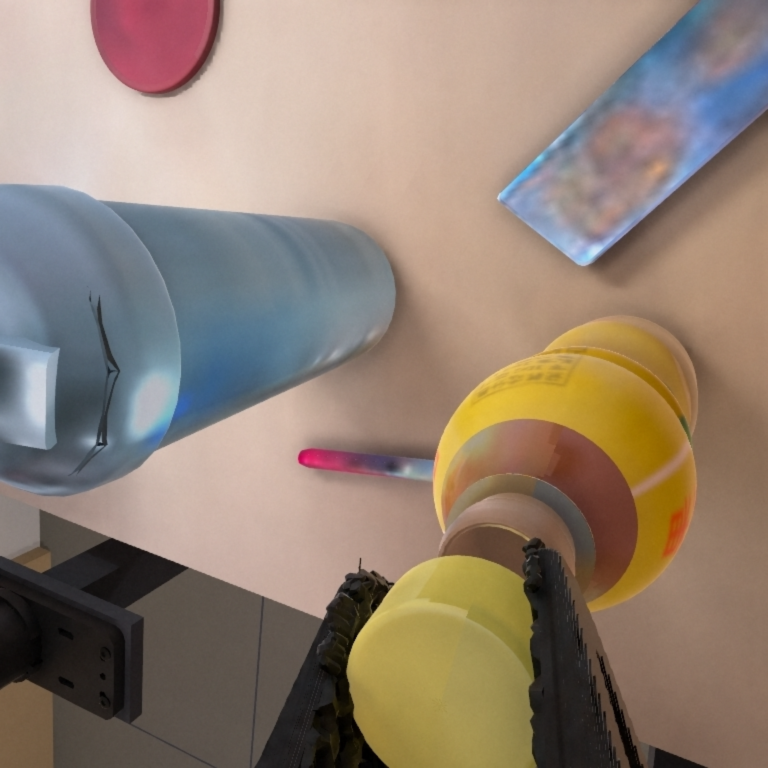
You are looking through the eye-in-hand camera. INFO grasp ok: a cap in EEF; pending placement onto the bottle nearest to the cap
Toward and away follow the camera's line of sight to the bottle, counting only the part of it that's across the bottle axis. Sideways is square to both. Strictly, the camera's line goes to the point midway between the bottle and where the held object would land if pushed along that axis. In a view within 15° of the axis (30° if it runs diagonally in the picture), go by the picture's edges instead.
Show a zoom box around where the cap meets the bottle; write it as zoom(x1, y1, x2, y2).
zoom(300, 368, 700, 768)
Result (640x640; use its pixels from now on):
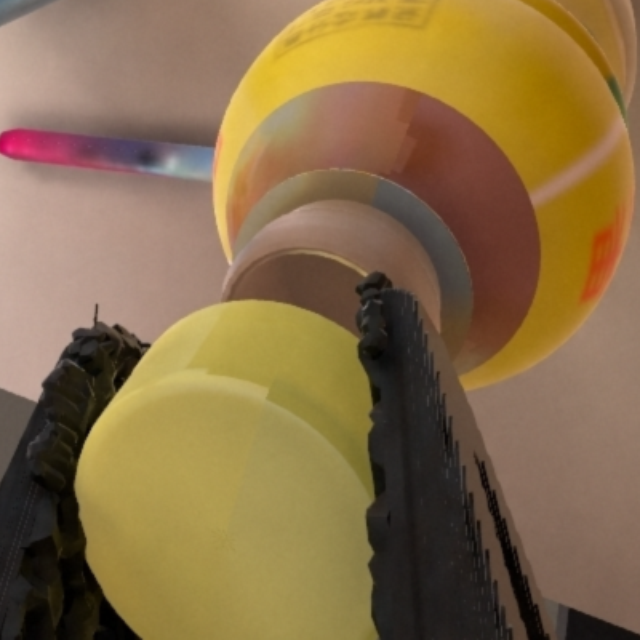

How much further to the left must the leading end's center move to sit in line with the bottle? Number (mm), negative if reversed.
2.1

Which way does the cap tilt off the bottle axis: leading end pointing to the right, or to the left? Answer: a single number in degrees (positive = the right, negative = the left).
-2

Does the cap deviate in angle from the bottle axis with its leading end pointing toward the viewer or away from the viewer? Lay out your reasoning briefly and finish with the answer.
Leading end at [271, 444]
10 mm back along its center line: [245, 497]
If it were straight, that would be at [238, 500]
The difference has a component of 6.5 px toward the viewer
At about 8.79 px/mm, that's 6.5 / 8.79 = 0.7 mm
Its rear end leans asin(0.7 / 10) = 4° that way, so its leading end points away from the viewer
So: away

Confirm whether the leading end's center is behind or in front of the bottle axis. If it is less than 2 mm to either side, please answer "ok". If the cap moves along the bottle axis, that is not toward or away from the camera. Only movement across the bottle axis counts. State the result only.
in front

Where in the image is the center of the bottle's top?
[313, 338]

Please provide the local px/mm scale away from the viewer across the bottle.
7.1

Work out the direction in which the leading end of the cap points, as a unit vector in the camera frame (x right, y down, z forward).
[0.36, -0.14, 0.92]

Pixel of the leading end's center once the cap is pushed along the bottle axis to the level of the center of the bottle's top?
[337, 333]
